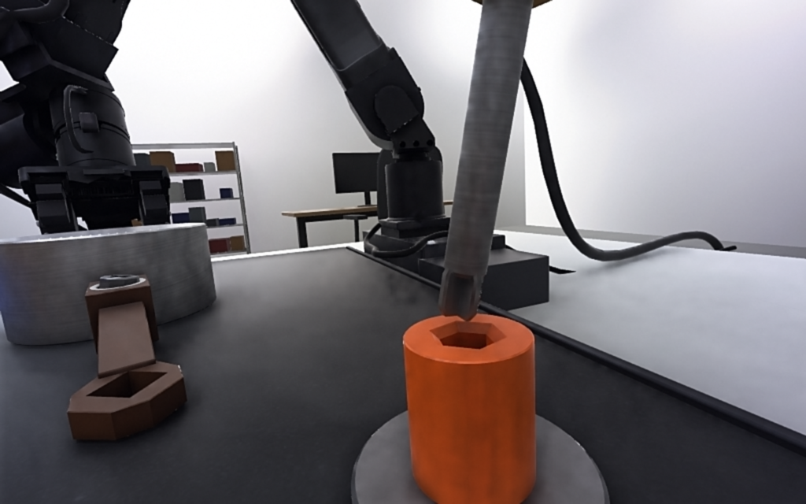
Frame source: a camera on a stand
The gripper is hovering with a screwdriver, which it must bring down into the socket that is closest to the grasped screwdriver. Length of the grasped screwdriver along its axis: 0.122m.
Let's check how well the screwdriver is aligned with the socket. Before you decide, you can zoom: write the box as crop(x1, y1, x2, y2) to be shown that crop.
crop(360, 160, 580, 380)
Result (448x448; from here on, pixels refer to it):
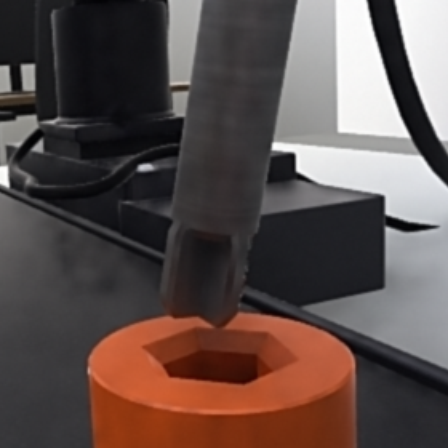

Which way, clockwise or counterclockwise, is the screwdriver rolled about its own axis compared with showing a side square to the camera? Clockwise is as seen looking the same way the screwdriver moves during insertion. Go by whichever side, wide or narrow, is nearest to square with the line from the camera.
clockwise

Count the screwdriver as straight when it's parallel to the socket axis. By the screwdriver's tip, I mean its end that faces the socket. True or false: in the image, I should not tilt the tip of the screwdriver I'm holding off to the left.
True

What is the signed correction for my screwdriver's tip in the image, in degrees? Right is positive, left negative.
11°

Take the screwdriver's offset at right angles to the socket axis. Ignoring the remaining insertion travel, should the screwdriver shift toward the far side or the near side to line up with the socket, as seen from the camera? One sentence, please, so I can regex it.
It should shift toward the far side.

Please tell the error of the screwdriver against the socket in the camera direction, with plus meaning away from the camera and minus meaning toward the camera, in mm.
-1 mm

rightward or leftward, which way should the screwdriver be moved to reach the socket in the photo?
rightward

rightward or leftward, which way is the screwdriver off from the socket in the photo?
leftward

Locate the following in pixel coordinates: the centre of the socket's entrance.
(217, 352)

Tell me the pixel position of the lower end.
(199, 314)

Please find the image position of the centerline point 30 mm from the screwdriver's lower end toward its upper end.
(245, 26)

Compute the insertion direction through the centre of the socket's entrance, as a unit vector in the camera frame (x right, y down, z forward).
[0.06, 0.99, 0.15]

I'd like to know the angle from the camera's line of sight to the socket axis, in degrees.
69°

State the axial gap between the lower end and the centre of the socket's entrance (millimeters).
5 mm

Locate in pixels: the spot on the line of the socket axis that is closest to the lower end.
(215, 310)

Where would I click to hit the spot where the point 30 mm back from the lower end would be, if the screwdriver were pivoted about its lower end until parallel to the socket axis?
(186, 25)

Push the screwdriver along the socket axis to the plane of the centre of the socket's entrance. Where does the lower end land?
(200, 357)
